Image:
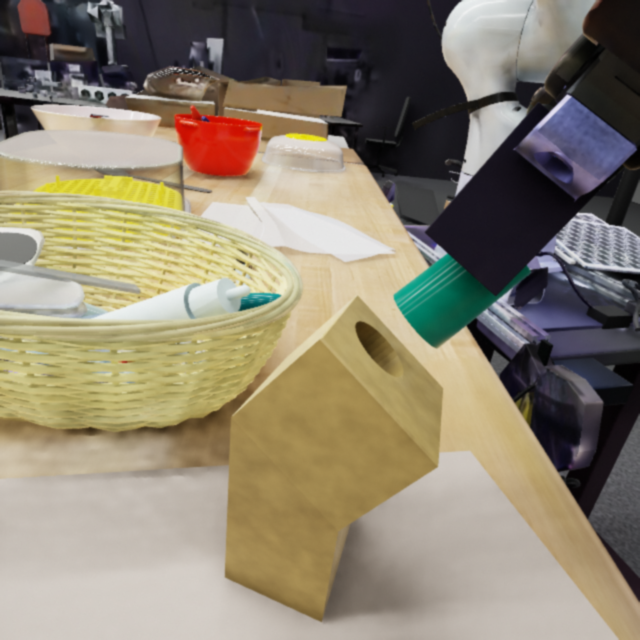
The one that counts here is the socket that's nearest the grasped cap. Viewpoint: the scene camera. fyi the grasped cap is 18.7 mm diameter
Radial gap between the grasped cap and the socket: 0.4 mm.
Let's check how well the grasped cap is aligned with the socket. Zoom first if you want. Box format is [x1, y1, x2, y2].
[300, 230, 500, 430]
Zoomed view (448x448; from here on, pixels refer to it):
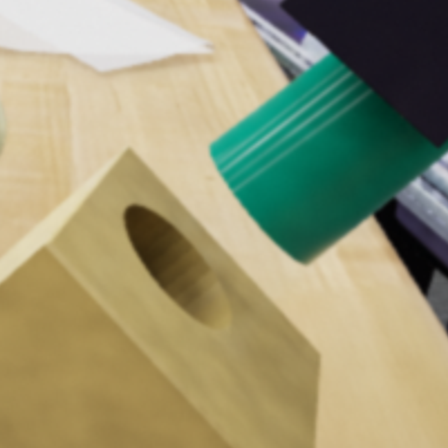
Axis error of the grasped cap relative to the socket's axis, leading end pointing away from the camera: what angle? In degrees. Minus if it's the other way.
-3.7
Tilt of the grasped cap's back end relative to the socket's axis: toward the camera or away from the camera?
Away
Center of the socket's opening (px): (178, 265)
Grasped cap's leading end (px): (259, 204)
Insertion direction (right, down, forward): [-0.69, 0.62, 0.38]
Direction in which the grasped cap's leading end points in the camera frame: [-0.72, 0.62, 0.32]
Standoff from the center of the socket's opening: 13 mm
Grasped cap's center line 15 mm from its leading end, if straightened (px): (358, 124)
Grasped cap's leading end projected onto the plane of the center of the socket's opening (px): (180, 268)
